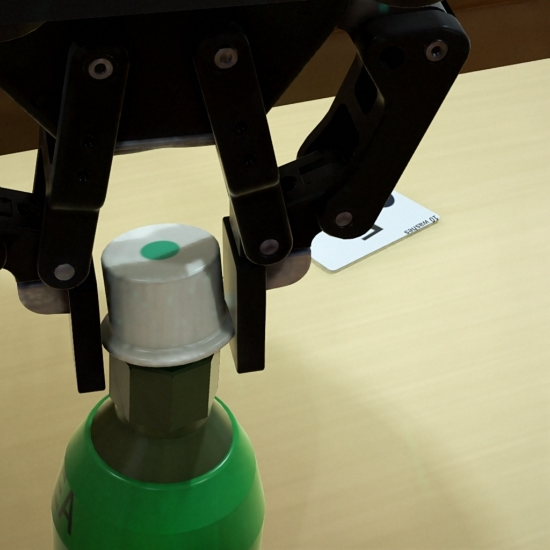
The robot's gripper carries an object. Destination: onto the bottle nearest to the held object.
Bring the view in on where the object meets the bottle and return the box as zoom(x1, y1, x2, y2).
zoom(50, 210, 300, 460)
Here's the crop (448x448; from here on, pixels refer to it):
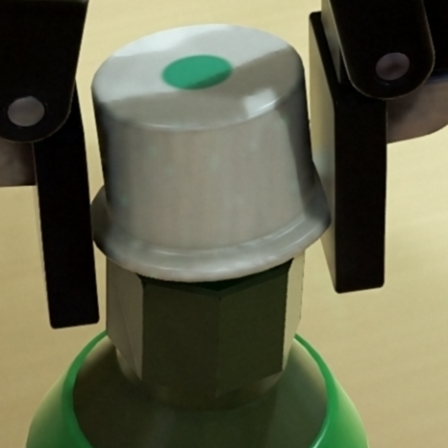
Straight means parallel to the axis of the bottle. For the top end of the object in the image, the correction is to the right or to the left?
right
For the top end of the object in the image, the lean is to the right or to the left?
left
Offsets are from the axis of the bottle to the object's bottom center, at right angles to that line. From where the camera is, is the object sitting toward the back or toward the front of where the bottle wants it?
front
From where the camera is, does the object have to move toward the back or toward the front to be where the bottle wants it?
back
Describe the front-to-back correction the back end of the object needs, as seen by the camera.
Leaning toward the camera
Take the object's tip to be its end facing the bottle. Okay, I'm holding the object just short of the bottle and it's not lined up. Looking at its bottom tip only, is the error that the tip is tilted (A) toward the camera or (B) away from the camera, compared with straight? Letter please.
A
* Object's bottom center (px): (213, 214)
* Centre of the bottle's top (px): (207, 229)
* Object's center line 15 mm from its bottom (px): (202, 124)
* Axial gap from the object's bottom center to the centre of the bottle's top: 4.6 mm
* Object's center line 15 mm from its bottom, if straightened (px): (216, 133)
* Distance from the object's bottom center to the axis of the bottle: 2.2 mm
